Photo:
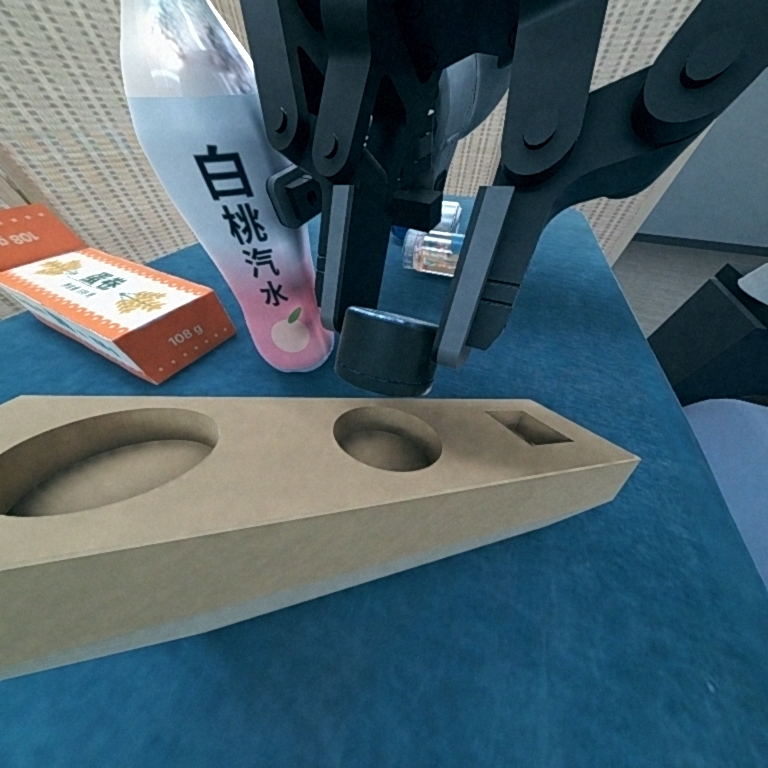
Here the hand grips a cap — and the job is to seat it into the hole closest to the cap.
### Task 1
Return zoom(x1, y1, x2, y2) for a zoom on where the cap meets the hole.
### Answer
zoom(240, 280, 500, 540)
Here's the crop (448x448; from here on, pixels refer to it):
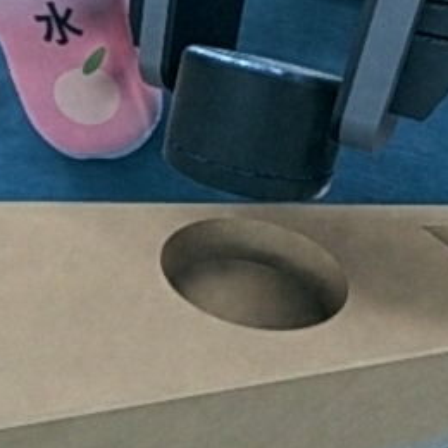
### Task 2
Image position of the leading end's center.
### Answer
[246, 167]
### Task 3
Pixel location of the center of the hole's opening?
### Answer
[255, 262]
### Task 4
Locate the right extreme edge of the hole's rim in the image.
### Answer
[347, 282]
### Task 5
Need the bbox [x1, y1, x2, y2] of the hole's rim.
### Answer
[160, 217, 348, 330]
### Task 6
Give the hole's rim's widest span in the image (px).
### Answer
192 px
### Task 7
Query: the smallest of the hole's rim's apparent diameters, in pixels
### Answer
106 px
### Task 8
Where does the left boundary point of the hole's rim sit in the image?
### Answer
[164, 243]
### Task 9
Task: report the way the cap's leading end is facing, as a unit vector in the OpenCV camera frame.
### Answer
[-0.21, 0.92, 0.32]
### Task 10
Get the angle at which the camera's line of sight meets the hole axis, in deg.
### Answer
57.8 degrees
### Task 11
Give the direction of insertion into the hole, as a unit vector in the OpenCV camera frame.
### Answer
[-0.18, 0.92, 0.36]
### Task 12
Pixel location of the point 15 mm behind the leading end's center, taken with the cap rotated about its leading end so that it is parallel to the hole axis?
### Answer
[262, 86]
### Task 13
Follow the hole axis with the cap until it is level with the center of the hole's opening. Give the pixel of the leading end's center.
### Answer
[230, 251]
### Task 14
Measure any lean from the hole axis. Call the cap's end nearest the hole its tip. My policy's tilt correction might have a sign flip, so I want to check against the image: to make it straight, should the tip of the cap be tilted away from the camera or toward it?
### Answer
The tip should be tilted away from the camera.
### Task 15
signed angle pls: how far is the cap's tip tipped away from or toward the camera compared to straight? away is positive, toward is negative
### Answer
-2.5°
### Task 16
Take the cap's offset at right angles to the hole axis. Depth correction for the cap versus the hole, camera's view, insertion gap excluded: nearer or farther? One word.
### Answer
nearer
